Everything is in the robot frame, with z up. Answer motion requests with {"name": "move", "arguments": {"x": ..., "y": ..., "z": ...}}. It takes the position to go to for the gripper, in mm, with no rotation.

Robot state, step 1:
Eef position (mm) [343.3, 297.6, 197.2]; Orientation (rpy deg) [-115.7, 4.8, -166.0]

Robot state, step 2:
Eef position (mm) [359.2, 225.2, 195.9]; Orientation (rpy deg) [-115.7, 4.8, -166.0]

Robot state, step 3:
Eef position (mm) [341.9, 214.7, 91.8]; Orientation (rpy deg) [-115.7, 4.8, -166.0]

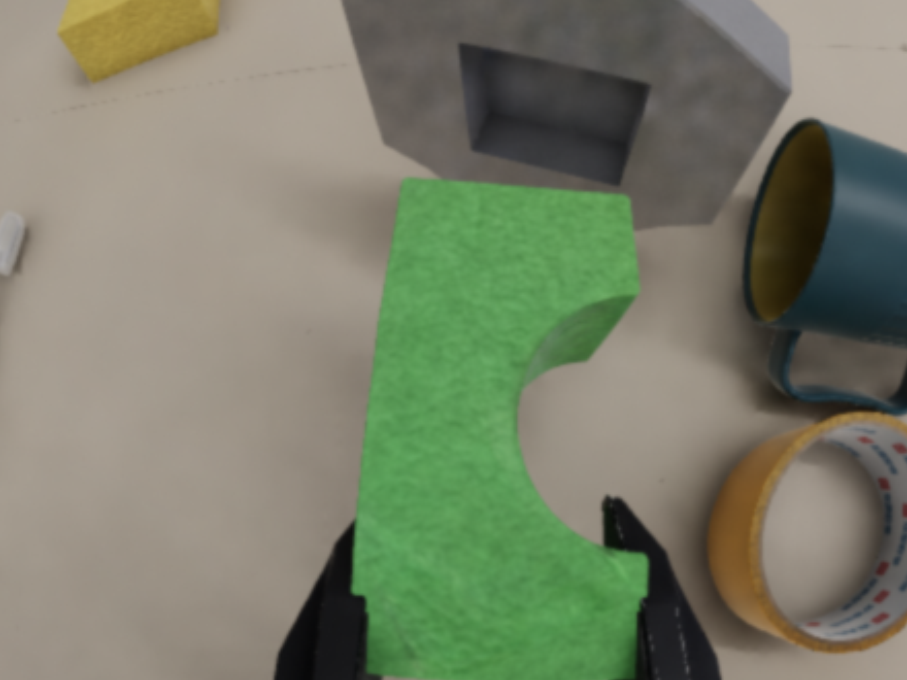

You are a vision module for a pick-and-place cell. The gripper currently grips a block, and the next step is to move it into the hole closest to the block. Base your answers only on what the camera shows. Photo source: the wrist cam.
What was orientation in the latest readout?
[-115.7, 4.8, -166.0]
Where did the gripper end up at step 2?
[359.2, 225.2, 195.9]
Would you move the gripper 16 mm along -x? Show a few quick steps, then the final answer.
Now at [341.9, 214.7, 91.8]
Move by [-16.0, 0.0, 0.0]
x: 341.9 - 16.0 = 325.9
y: 214.7 + 0.0 = 214.7
z: 91.8 + 0.0 = 91.8
Answer: {"name": "move", "arguments": {"x": 325.9, "y": 214.7, "z": 91.8}}
